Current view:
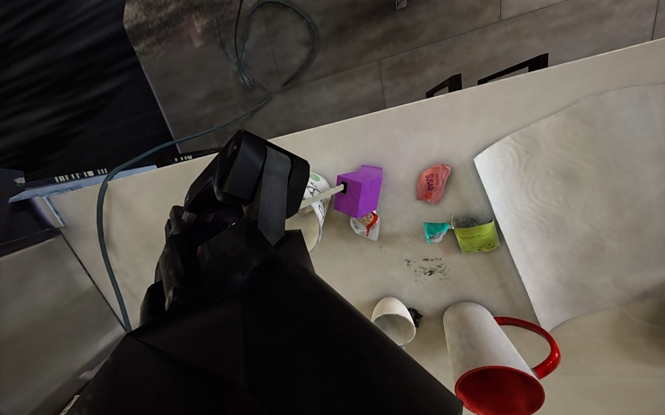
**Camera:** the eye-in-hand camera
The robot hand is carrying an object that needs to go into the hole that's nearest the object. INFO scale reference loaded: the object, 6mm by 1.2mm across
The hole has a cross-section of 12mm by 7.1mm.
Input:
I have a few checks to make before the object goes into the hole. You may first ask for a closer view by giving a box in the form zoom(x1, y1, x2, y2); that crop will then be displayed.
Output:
zoom(270, 110, 370, 210)
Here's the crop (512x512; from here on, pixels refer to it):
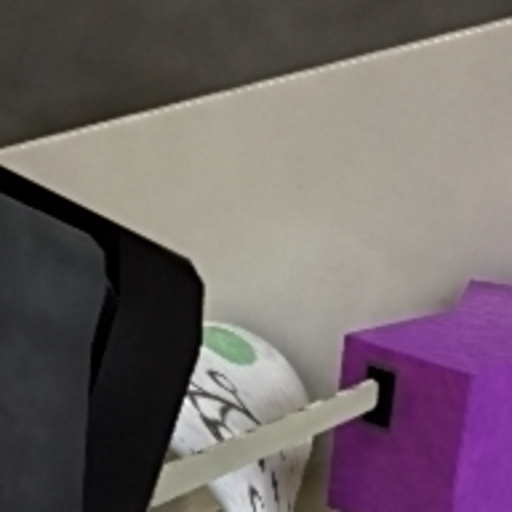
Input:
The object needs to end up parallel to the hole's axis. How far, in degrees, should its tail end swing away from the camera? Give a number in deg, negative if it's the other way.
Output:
2
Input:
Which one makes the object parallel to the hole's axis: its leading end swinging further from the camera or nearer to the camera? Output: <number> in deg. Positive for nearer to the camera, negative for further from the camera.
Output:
2
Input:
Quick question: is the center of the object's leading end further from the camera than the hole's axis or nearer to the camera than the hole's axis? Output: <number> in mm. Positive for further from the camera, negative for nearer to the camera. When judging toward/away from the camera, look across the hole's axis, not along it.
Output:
-4.4
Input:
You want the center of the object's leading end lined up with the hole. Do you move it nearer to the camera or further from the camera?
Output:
Further
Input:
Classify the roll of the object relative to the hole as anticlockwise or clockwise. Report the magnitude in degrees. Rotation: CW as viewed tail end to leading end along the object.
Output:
Unclear from this view: somewhere between 16° clockwise and 12° anticlockwise. I'd look again from closer, or from another side.
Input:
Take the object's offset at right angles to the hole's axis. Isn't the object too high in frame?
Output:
Yes
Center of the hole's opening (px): (378, 397)
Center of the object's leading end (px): (375, 392)
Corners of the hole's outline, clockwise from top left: (368, 364), (395, 373), (389, 429), (362, 419)
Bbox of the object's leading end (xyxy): [371, 378, 378, 407]
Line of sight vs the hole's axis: 40°
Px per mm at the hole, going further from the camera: 3.8
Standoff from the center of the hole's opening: 5.9 mm
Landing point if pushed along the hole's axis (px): (393, 387)
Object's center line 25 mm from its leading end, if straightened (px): (290, 416)
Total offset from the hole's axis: 4.5 mm
